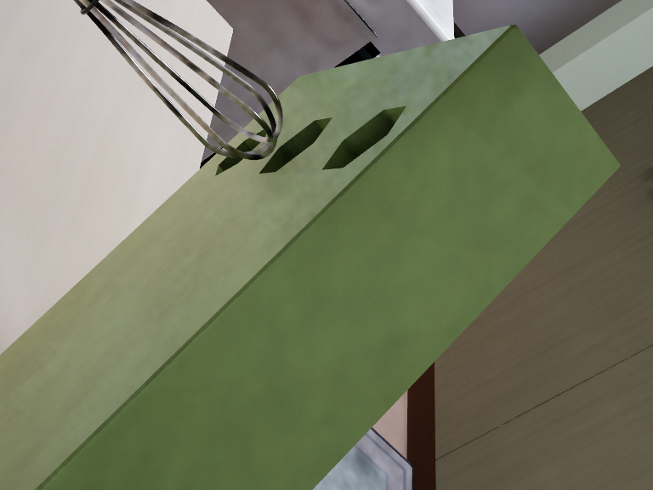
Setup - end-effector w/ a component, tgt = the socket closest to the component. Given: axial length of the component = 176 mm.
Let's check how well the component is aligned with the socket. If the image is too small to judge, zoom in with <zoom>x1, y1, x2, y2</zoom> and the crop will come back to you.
<zoom>40, 0, 430, 390</zoom>
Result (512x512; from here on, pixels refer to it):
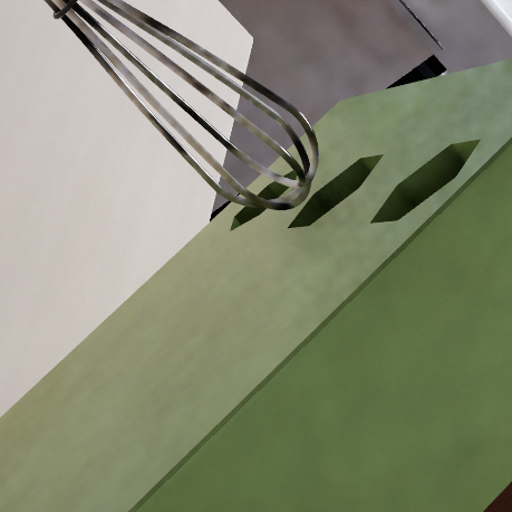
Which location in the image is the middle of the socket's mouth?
(335, 191)
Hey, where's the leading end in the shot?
(308, 193)
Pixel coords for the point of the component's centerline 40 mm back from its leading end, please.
(114, 30)
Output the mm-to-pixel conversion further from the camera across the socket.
1.3
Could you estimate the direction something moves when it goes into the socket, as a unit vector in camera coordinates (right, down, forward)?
[0.62, 0.73, 0.28]
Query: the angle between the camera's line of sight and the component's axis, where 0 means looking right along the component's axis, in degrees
72.0°
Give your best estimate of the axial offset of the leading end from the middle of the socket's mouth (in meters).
0.003 m
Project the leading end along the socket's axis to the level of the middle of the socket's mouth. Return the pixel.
(318, 205)
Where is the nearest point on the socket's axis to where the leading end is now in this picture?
(325, 179)
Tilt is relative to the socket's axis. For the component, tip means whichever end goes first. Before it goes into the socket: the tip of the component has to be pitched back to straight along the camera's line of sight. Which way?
Toward the lens
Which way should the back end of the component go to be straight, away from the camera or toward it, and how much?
Away from the camera, 6.9 degrees.
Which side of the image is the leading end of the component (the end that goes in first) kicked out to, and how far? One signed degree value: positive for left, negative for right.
-9.7°
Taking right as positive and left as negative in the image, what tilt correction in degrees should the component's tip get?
-9.7°
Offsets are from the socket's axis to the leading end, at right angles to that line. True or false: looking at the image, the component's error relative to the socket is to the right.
False
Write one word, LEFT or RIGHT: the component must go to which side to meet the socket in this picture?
RIGHT
